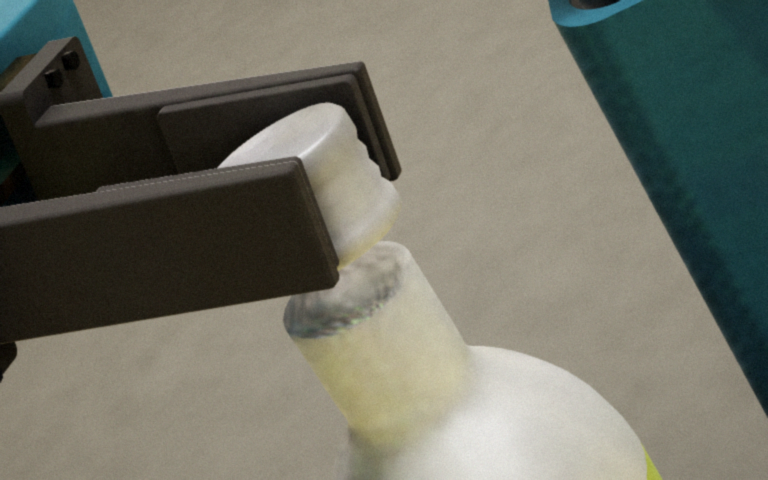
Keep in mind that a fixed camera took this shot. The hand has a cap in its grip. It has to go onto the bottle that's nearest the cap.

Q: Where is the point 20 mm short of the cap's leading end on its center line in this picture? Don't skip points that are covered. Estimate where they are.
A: x=279, y=156
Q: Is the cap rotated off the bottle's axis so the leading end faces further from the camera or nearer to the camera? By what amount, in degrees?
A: nearer, 11°
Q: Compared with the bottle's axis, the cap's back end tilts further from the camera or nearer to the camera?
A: further
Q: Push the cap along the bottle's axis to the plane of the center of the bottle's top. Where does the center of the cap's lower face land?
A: x=362, y=284
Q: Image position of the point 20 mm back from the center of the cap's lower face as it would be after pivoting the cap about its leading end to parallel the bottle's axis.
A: x=283, y=162
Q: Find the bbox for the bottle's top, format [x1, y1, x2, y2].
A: [283, 241, 412, 340]
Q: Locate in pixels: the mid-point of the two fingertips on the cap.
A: x=345, y=171
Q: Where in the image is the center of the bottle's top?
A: x=347, y=290
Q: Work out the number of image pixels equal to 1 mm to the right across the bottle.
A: 5.4
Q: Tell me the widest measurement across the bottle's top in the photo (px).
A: 146 px
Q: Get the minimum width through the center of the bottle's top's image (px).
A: 72 px
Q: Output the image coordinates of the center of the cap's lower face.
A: x=337, y=245
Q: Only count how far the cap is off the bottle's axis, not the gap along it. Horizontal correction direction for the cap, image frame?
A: left
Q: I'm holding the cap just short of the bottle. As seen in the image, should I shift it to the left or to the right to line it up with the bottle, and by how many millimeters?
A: To the left, 2.9 mm
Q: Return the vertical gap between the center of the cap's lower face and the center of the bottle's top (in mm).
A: 9.8 mm
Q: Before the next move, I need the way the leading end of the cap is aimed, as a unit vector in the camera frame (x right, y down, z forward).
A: [0.51, 0.80, 0.31]
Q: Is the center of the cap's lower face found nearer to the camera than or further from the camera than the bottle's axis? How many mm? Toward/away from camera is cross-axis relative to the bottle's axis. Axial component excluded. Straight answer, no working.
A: nearer, 1.4 mm
